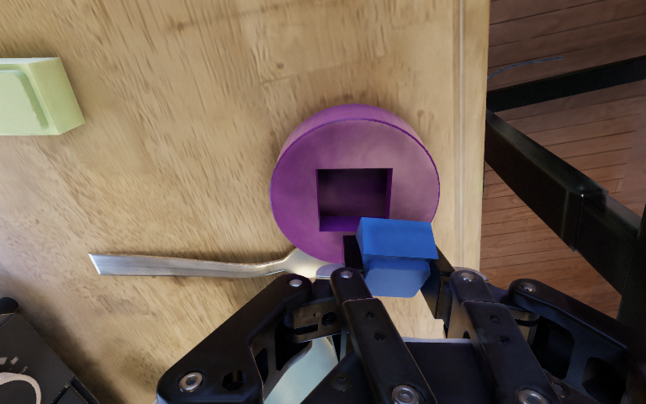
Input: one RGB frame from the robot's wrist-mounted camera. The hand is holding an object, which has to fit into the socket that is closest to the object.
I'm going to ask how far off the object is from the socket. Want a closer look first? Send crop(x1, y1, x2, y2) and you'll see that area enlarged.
crop(260, 90, 510, 340)
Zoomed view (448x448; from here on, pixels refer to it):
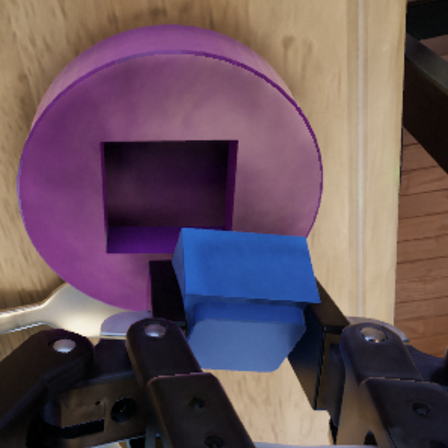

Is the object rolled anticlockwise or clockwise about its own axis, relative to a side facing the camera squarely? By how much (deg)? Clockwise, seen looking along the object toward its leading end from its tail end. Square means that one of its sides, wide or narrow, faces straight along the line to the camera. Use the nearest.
clockwise, 17°

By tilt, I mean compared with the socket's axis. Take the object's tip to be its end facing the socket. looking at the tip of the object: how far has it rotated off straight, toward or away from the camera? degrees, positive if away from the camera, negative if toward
-19°

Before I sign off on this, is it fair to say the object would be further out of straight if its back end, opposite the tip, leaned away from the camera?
Yes

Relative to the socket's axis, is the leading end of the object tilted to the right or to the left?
right

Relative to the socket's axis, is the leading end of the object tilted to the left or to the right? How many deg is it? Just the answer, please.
right, 3°

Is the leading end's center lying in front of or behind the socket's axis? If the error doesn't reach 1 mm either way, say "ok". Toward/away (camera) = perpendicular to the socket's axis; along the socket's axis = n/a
behind

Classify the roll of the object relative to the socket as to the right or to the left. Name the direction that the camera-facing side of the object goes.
right

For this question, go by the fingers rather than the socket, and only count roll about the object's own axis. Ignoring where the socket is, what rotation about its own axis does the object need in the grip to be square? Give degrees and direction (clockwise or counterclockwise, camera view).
5° counterclockwise

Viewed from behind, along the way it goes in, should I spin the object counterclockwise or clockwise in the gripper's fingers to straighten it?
counterclockwise

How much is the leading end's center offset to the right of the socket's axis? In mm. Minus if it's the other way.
13

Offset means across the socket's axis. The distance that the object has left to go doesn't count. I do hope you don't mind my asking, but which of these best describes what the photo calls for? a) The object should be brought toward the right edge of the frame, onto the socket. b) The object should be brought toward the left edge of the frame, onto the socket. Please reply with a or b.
b
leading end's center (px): (229, 266)
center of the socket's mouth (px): (168, 200)
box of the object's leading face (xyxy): [162, 227, 306, 300]
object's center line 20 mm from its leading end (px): (237, 333)
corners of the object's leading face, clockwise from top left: (181, 227), (306, 235), (269, 300), (162, 293)
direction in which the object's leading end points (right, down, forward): [0.02, -0.77, 0.64]
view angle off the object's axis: 57°
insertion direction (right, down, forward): [0.03, -0.51, 0.86]
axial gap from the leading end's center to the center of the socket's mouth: 11 mm
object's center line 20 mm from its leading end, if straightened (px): (240, 316)
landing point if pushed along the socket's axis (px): (224, 243)
